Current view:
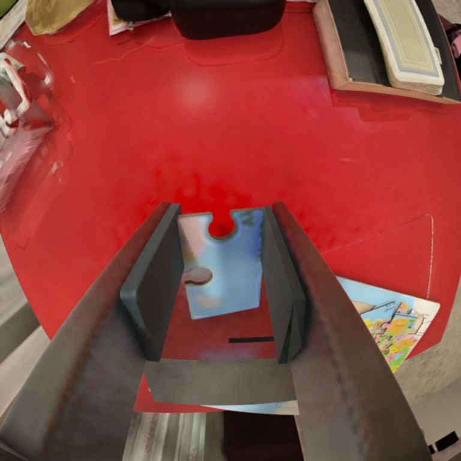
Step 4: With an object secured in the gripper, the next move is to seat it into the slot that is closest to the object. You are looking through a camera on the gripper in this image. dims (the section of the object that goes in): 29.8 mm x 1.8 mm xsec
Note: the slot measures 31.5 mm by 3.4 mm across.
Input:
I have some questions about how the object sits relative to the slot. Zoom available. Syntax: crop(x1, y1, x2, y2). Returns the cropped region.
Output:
crop(150, 150, 370, 370)
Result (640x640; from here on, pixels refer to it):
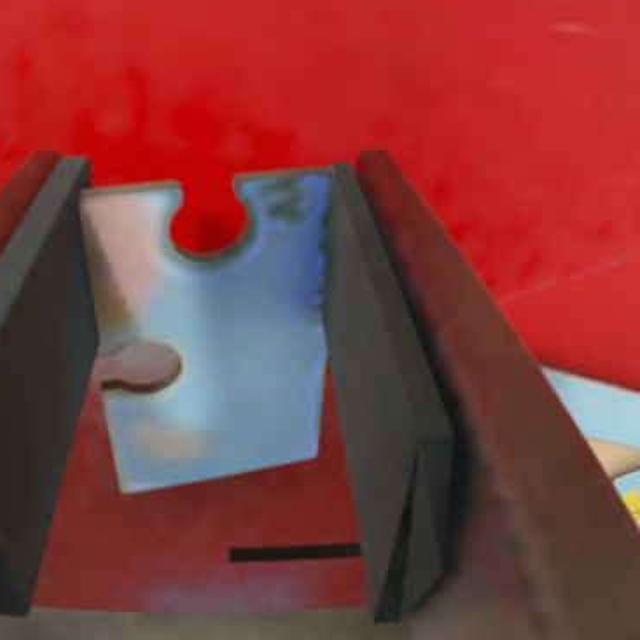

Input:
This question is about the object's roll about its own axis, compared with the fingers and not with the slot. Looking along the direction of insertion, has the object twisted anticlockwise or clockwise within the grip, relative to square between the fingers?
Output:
anticlockwise

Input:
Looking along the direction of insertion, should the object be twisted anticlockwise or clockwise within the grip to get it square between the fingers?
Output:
clockwise

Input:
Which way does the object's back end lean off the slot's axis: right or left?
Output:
right

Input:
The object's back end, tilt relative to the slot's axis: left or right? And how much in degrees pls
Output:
right, 2 deg

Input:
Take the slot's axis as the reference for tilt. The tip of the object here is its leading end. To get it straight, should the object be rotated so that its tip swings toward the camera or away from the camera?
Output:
Toward the camera

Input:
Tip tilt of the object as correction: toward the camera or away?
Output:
As correction, the tip should be tilted 17° toward the camera.

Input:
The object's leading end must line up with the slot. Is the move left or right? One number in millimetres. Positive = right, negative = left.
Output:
17.5

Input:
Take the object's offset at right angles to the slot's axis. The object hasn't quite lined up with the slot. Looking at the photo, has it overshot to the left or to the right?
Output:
It has overshot to the left.

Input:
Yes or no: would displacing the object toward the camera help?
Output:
Yes

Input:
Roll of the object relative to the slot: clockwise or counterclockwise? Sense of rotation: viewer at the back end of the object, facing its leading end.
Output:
counterclockwise
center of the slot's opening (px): [329, 551]
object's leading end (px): [217, 475]
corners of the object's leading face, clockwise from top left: [120, 484], [309, 454], [312, 463], [121, 494]
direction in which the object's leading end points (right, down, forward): [-0.01, 0.83, 0.55]
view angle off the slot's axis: 47 deg
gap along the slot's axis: 13.2 mm
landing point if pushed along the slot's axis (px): [219, 539]
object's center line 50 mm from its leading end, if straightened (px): [209, 138]
